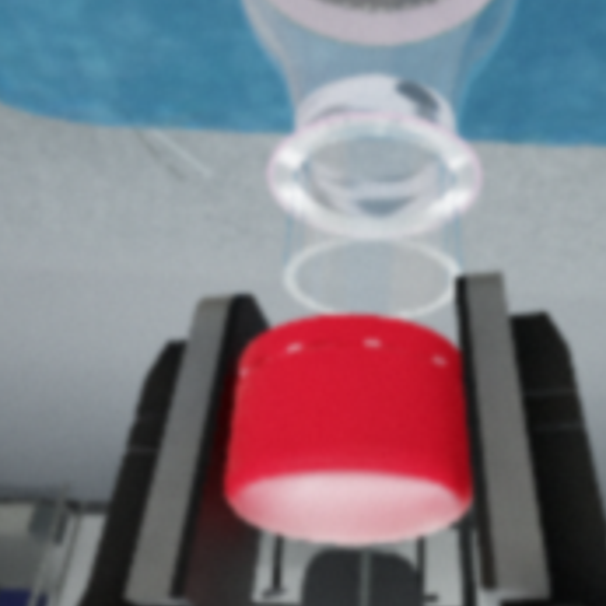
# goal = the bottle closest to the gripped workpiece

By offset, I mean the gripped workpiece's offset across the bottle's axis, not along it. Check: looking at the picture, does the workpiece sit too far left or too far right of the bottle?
Too far left

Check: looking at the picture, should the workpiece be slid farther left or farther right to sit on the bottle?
Farther right

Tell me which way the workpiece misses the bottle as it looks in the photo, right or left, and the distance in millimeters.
Left, 2 millimeters

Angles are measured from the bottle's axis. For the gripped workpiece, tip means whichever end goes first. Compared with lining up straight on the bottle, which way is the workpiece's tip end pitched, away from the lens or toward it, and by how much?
Away from the lens, 5°

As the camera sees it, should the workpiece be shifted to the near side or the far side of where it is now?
the near side

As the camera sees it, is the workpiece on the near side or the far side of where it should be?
the far side
